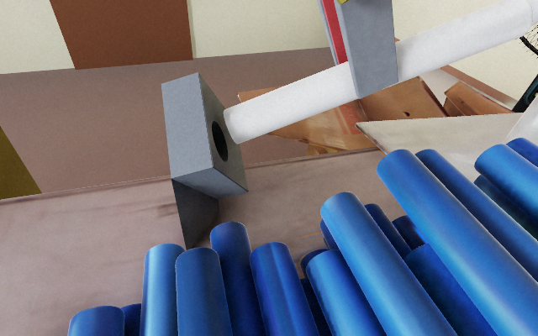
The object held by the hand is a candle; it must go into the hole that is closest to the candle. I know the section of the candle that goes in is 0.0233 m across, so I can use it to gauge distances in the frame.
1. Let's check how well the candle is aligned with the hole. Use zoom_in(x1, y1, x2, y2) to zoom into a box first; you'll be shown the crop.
zoom_in(170, 40, 350, 220)
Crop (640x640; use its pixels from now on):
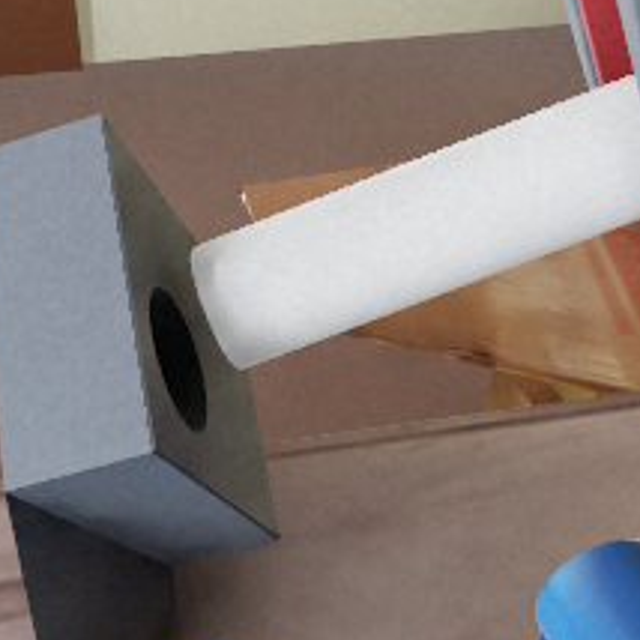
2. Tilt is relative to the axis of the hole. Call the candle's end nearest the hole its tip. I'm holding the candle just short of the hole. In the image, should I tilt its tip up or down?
Up
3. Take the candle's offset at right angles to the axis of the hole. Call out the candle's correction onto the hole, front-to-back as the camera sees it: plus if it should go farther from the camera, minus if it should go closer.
-9 mm
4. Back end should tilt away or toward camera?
toward
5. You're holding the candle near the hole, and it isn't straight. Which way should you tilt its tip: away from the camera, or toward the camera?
away
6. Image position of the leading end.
(215,310)
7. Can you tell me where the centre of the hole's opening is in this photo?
(179,360)
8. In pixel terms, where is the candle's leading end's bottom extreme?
(239,371)
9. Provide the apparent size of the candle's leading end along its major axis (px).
131 px
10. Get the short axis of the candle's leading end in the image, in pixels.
23 px
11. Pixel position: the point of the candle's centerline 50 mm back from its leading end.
(477,209)
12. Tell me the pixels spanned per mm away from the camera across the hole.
1.5
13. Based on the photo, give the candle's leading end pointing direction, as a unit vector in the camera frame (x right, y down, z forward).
[-0.94, 0.34, 0.10]
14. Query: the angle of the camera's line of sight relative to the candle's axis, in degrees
80°
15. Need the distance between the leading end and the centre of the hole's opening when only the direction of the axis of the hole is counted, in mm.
7 mm
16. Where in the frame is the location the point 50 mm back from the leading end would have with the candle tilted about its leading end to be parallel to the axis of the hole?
(485,233)
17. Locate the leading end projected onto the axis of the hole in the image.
(215,350)
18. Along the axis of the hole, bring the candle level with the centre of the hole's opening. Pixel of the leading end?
(181,320)
